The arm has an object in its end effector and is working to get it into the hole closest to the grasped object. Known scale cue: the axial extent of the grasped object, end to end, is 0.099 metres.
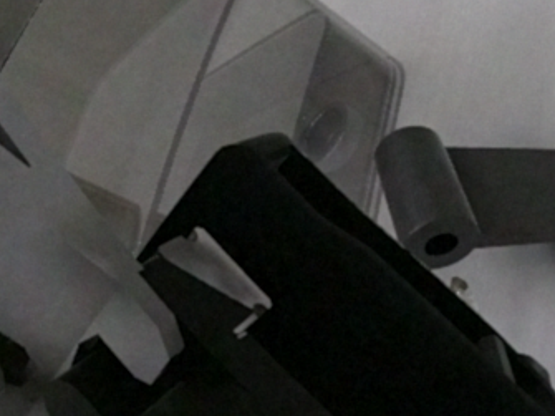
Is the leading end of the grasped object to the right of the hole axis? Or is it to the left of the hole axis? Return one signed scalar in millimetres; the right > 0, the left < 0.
0.4
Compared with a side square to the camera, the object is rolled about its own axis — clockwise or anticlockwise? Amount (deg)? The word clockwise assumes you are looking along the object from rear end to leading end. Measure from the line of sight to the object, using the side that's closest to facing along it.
Hard to tell from this view: somewhere between 34 degrees clockwise and 2 degrees clockwise. A closer look or another angle would help.
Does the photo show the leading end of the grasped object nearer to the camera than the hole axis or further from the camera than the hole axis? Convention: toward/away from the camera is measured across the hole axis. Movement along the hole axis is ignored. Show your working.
Leading end at (454,278), hole at (441,244)
Gap along the axis ≈ 8.1 mm
Pushed straight in, it lands at (447,258)
Its miss has a component of 14.6 px further from the camera
Scale that way ≈ 1.9 px/mm
Offset = 14.6 / 1.9 = 7.7 mm
So: Further
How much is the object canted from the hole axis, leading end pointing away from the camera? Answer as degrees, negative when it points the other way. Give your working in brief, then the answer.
If it were straight, the object would be seen about 57° from end-on
It's seen about 49° from end-on
Its rear end leans 57 - 49 = 8° nearer to the camera, so its leading end points further from the camera
So: 8
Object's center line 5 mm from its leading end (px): (459,290)
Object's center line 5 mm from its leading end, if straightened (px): (459,291)
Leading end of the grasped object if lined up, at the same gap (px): (448,265)
